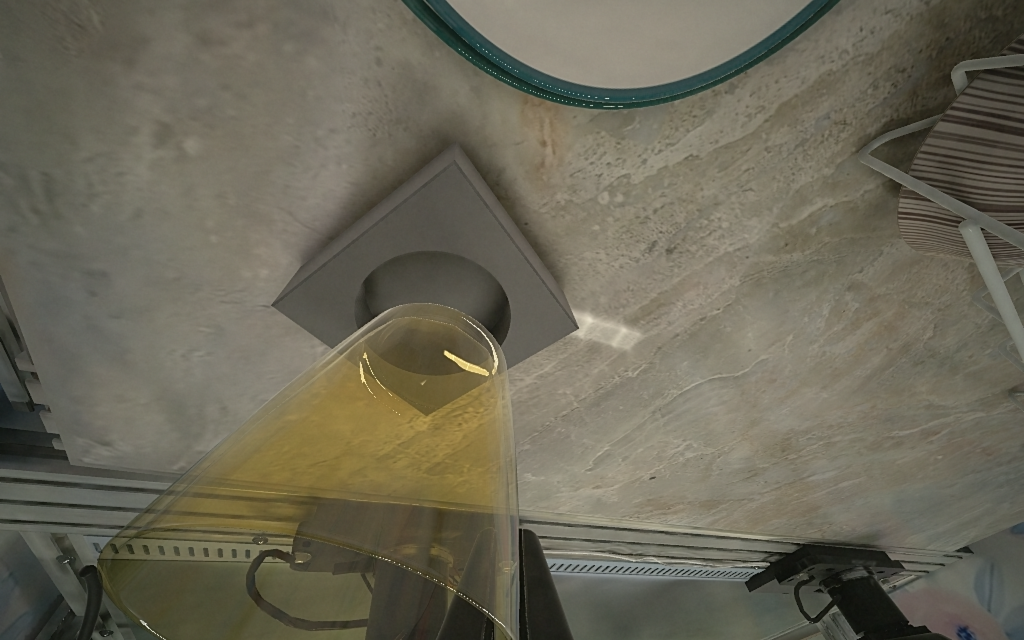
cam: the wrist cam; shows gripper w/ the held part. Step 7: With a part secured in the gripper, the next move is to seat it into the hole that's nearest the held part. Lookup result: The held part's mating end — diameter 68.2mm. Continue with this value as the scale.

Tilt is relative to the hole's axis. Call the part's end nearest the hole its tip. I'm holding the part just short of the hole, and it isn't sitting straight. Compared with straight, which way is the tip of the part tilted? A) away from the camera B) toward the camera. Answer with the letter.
A
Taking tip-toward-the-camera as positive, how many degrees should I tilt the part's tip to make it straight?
3 degrees
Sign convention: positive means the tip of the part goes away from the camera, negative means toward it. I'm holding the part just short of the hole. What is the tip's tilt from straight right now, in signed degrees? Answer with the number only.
3
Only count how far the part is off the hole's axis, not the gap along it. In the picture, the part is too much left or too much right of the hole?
Too much right
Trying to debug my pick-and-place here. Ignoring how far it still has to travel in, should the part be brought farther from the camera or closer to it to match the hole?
Closer
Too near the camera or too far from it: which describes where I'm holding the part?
Too far from it.
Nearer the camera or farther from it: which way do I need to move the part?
Nearer the camera.
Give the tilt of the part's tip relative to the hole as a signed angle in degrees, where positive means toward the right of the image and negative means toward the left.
+12°
